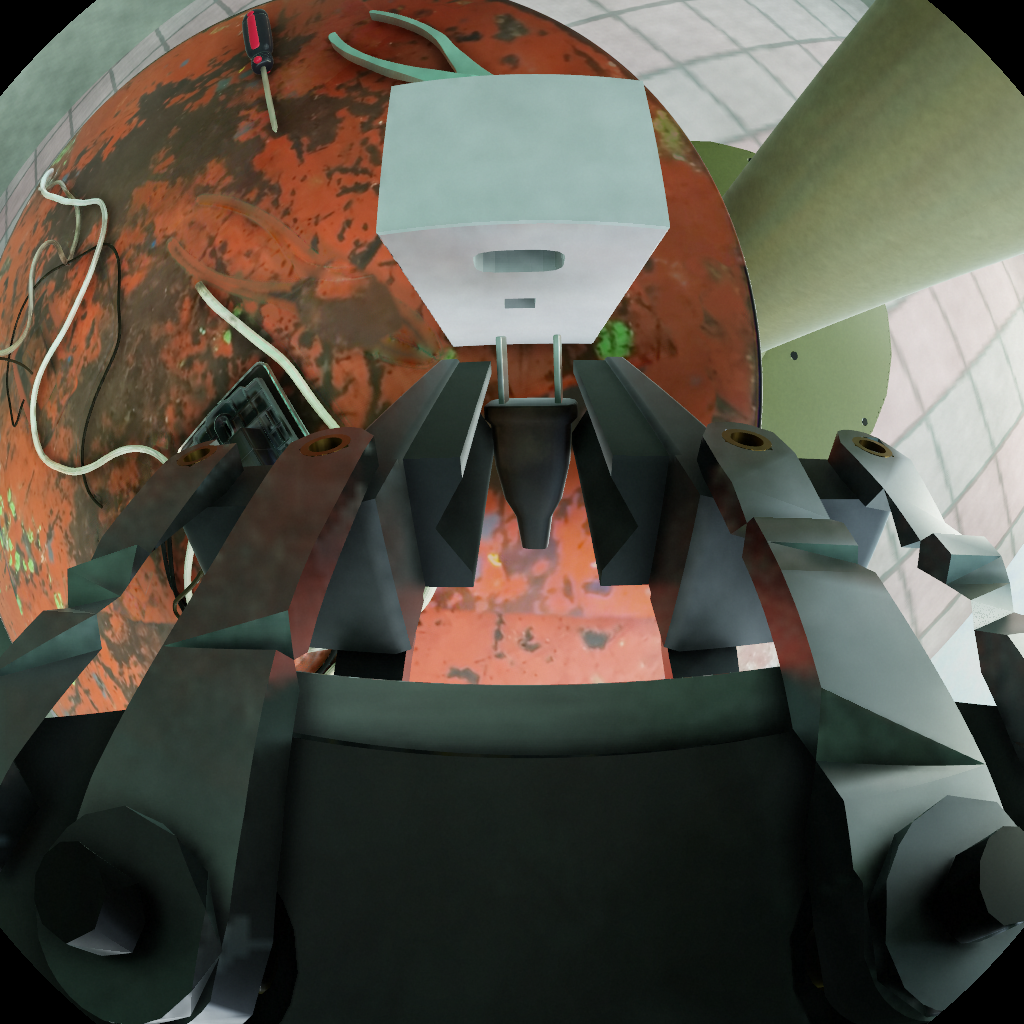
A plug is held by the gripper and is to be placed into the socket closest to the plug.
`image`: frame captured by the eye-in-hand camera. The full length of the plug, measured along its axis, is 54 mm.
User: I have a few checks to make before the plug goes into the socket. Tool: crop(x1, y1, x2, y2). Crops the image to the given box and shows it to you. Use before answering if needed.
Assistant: crop(260, 180, 850, 770)
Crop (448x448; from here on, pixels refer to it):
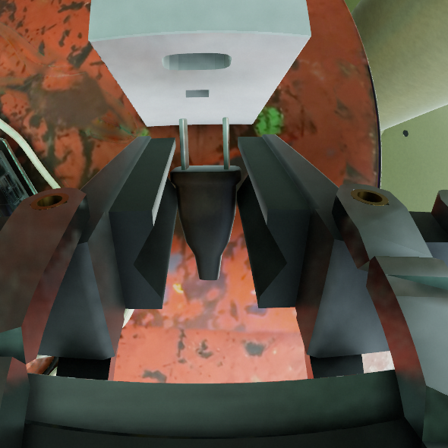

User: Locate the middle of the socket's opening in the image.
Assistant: (196, 62)

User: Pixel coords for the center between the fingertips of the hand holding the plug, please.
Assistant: (207, 171)

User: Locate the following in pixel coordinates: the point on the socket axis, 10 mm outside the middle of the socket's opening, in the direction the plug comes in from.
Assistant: (197, 89)

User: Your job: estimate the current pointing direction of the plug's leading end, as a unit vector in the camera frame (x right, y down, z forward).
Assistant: [-0.04, -0.92, -0.38]

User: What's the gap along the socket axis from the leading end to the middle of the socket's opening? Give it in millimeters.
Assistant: 21.0 mm

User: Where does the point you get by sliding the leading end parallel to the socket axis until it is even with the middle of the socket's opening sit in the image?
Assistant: (202, 56)

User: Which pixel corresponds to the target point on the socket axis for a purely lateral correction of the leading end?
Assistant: (198, 121)

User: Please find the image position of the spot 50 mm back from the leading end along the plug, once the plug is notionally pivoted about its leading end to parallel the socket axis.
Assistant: (207, 279)

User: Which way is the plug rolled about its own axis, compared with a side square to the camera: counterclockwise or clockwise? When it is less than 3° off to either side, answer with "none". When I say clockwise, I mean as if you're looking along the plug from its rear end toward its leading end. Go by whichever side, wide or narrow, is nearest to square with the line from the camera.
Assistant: Counterclockwise

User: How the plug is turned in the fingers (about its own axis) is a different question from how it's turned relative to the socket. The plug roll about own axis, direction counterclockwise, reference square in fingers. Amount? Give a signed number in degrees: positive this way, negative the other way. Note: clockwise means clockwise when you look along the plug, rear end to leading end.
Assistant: +8

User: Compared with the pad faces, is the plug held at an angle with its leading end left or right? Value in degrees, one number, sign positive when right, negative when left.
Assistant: -1

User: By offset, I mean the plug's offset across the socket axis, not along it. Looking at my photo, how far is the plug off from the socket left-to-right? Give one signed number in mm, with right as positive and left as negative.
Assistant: +1.8 mm

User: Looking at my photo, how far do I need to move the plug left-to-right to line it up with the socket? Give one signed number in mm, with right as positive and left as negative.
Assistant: -1.8 mm

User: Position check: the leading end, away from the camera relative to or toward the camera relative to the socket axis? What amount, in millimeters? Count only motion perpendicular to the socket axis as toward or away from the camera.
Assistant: Toward, 4.4 mm

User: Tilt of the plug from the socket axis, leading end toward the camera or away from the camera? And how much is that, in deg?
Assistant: Toward, 15°

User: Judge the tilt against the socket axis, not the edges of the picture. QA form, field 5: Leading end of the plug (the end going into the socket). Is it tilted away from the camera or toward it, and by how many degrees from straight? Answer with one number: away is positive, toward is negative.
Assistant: -15°

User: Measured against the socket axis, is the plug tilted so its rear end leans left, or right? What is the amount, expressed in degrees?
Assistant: Right, 1°
